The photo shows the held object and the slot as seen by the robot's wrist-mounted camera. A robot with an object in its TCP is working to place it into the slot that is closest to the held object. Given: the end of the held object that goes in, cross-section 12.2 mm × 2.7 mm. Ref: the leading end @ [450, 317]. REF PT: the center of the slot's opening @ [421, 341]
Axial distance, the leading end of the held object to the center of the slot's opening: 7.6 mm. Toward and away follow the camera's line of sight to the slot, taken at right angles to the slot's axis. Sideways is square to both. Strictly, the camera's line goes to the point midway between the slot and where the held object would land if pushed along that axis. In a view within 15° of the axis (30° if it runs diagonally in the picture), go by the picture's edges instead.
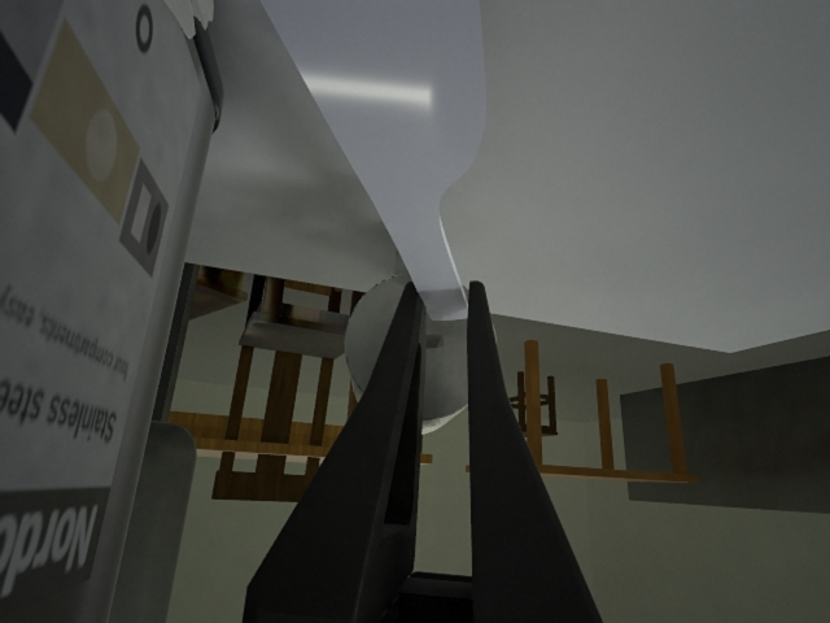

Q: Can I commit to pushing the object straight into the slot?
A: No. Tilt the object's back end 9.1° right and 9.4° away from the camera, pivoting on its leading end. Move the object 5.8 mm left and 8.9 mm toward the camera. Then push it straight in.
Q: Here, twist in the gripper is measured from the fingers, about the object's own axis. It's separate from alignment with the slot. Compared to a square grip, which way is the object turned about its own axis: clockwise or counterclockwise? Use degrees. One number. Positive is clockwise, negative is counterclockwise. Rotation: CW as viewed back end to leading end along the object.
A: -4.9
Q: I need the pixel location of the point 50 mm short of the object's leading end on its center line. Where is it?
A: [436, 267]
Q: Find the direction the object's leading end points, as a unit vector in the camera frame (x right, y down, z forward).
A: [0.13, 0.23, 0.96]
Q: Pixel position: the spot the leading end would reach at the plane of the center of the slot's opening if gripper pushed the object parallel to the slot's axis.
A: [447, 324]
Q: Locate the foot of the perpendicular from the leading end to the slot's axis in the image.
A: [423, 335]
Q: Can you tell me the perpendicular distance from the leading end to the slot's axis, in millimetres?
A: 10.6 mm
